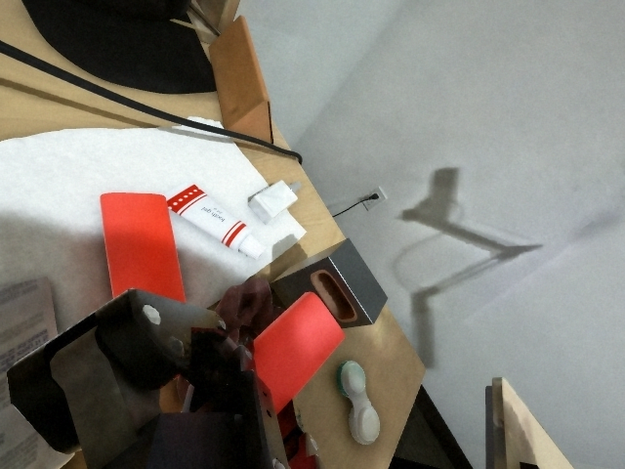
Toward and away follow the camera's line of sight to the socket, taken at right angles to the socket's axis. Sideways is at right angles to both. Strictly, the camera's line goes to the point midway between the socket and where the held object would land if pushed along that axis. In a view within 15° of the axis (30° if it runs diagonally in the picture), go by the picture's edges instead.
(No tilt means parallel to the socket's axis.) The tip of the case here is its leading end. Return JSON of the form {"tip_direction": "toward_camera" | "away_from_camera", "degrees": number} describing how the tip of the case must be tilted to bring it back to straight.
{"tip_direction": "away_from_camera", "degrees": 15}
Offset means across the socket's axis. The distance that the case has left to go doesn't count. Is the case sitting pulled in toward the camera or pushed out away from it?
Pulled in toward the camera, 2.7 mm.
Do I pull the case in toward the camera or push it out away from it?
Push it out away from the camera, 2.7 mm.
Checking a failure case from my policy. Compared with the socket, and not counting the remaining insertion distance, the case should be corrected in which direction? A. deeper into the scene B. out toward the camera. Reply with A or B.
A
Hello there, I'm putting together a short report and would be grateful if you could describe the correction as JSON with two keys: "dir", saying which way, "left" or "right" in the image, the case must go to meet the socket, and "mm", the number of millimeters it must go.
{"dir": "left", "mm": 3.5}
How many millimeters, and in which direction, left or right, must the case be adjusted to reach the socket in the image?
3.5 mm, left
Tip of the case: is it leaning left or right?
Right.
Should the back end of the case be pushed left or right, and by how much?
Right, 5°
